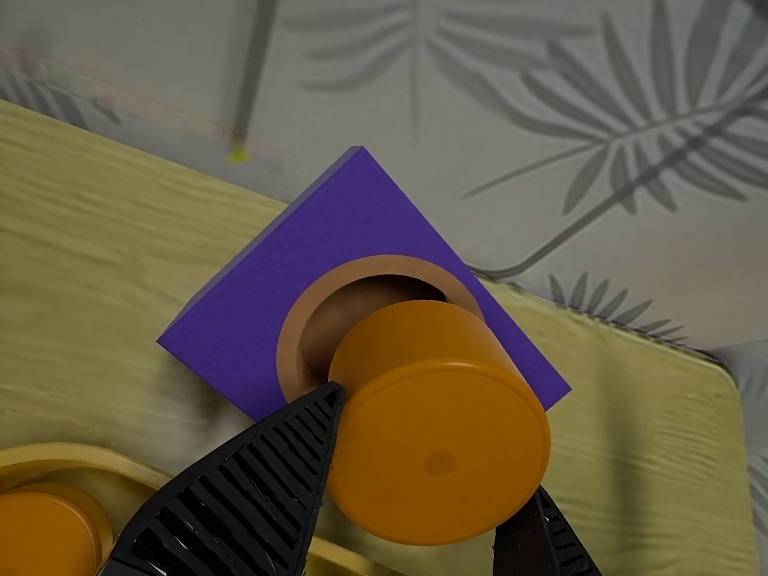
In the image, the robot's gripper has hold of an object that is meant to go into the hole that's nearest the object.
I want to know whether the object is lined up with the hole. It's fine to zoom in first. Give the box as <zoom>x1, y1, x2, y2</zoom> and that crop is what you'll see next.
<zoom>250, 190, 620, 560</zoom>
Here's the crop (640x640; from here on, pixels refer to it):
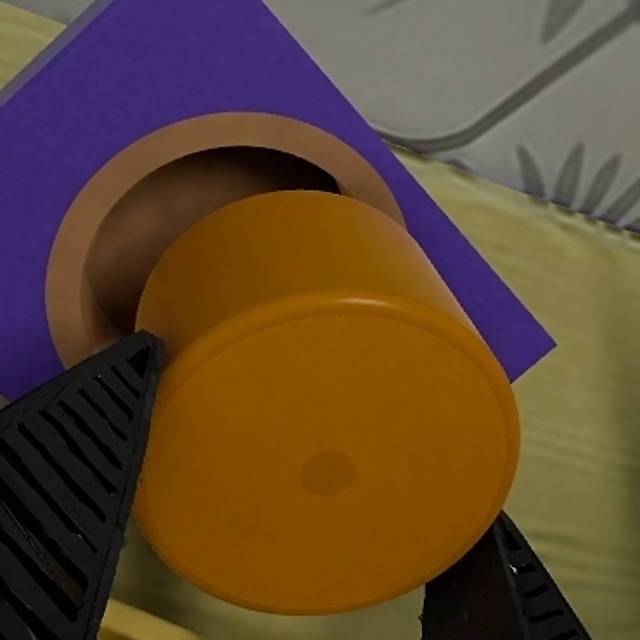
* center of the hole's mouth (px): (234, 292)
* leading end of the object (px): (288, 327)
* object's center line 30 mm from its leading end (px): (319, 440)
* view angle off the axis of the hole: 27°
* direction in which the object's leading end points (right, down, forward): [-0.08, -0.35, 0.93]
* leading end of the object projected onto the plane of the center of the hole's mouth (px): (278, 304)
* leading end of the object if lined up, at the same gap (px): (242, 316)
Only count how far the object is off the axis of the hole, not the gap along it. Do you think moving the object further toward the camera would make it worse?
No
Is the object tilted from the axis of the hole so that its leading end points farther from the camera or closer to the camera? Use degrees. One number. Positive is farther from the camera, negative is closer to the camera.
-3
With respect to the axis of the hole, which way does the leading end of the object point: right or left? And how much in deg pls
right, 5°
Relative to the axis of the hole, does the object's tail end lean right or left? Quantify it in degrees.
left, 5°
